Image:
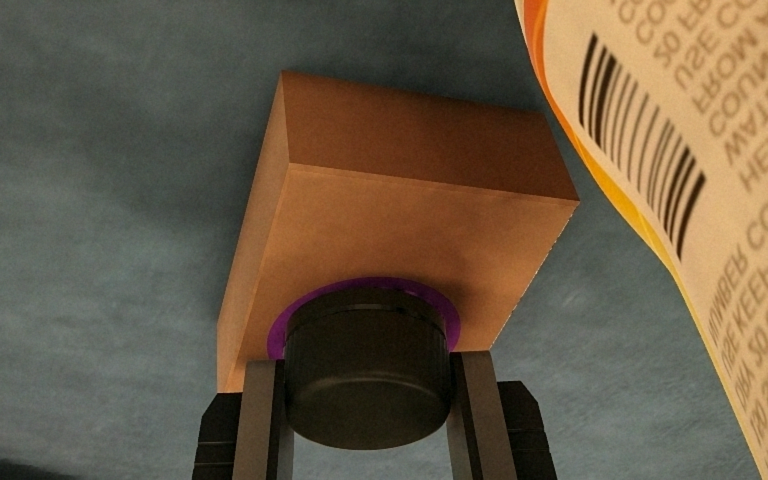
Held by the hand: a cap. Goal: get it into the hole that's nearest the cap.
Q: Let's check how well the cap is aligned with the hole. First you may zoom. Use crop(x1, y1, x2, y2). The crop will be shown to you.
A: crop(200, 140, 540, 480)
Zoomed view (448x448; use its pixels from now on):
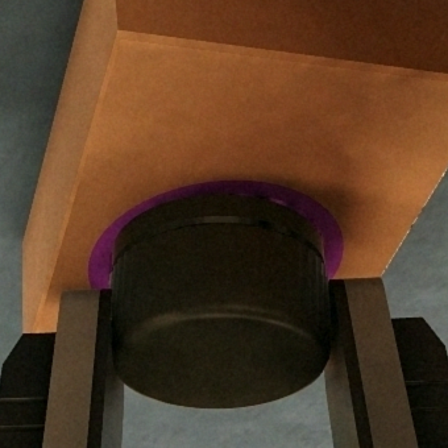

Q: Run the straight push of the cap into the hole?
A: No. Swing the cap's rear end 7° right and 4° closer to the camera, pivoting on its leading end. Shift the cap 5.7 mm farther from the camera. Then slide it straight in.

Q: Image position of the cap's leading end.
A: (218, 252)

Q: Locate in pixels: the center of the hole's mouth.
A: (217, 264)

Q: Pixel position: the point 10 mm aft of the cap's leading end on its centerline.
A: (219, 316)

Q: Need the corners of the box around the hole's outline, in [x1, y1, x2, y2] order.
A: [107, 193, 324, 326]

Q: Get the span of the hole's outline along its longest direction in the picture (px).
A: 219

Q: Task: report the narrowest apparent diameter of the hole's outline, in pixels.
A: 130

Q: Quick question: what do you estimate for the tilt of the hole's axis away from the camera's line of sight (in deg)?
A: 54

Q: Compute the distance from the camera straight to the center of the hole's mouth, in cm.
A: 16.4 cm

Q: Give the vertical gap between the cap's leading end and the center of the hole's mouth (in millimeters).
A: 2.1

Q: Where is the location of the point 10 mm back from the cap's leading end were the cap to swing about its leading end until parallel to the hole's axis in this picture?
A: (227, 312)

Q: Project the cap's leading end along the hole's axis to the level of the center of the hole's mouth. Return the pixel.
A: (216, 240)

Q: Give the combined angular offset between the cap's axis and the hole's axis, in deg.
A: 8
